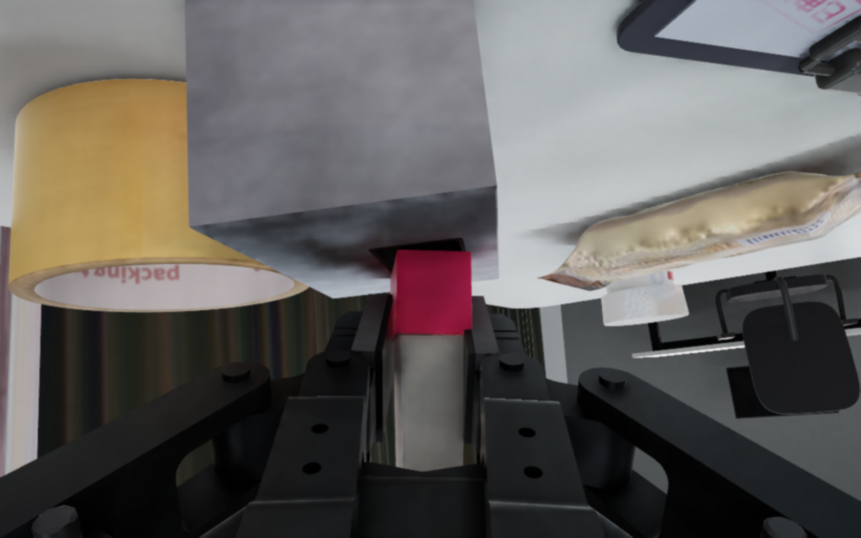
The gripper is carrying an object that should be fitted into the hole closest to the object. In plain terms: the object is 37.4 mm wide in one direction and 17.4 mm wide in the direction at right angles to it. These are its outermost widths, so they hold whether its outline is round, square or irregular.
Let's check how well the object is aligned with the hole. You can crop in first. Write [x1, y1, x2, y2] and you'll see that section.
[210, 170, 550, 510]
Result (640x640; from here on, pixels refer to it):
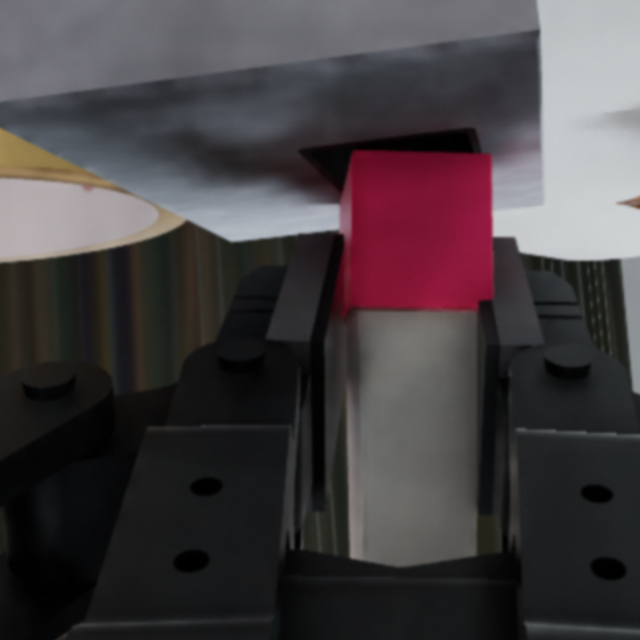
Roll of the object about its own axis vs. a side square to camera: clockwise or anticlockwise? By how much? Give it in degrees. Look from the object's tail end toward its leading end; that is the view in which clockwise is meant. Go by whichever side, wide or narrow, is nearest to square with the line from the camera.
clockwise, 6°
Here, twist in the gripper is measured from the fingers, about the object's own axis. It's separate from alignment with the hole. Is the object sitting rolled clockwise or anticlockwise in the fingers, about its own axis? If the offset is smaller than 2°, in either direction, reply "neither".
clockwise
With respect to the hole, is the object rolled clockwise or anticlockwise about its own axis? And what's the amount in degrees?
clockwise, 13°
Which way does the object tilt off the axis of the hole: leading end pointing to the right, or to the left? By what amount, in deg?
right, 6°
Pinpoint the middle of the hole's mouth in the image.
[407, 173]
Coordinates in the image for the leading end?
[407, 181]
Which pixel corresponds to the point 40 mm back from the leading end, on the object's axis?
[406, 477]
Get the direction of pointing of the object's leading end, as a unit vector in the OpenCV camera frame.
[0.00, -0.98, 0.20]
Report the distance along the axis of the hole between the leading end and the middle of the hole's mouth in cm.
0.12 cm
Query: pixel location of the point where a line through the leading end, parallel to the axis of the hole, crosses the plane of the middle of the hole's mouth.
[406, 173]
